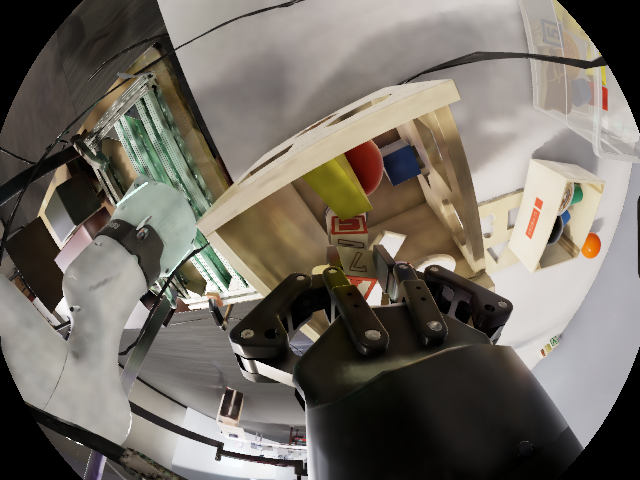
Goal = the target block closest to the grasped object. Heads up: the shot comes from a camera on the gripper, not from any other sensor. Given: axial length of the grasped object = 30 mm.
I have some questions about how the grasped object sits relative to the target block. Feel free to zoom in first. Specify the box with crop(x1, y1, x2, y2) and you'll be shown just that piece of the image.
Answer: crop(290, 220, 390, 320)
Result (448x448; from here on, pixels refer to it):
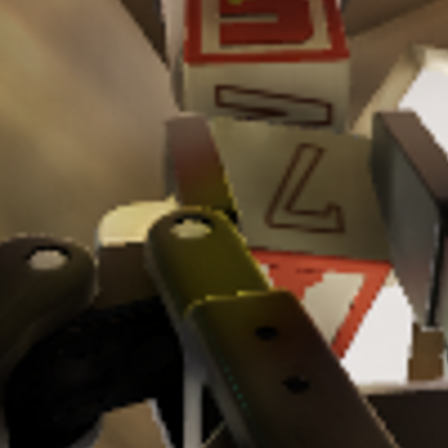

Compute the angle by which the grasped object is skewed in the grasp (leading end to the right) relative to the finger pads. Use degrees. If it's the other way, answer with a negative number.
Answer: 4

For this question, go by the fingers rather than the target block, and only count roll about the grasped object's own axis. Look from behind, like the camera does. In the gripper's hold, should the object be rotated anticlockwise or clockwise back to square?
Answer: It should be rotated anticlockwise by 9 degrees.

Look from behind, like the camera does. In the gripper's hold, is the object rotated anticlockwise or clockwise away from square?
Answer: It's rotated clockwise by 9 degrees.

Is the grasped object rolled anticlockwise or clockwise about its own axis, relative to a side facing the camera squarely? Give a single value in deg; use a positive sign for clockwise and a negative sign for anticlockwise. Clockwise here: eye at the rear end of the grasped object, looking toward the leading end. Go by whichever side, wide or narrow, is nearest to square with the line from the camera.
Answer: 18

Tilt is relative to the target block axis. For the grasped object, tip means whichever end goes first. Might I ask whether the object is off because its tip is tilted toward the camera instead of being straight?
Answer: Yes

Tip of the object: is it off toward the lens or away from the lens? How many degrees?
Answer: Toward the lens, 7°

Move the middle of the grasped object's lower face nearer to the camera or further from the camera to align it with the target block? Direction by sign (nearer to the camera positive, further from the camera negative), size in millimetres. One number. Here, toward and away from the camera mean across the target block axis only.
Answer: 10

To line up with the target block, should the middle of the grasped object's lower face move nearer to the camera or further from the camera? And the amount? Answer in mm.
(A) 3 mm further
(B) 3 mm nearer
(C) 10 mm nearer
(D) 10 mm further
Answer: C

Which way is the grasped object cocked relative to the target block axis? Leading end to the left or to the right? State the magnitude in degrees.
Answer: Left, 1°

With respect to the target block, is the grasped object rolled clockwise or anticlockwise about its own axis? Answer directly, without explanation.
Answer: Clockwise
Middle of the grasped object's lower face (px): (271, 181)
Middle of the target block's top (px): (267, 129)
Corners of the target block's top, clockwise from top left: (181, 63), (352, 57), (345, 190), (189, 195)
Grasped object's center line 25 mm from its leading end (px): (281, 286)
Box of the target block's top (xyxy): [181, 57, 352, 195]
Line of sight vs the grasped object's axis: 47°
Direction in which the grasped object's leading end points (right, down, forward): [0.02, -0.66, 0.75]
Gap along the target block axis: 3 mm
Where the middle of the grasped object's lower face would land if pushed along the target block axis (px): (271, 171)
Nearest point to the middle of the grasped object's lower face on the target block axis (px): (268, 139)
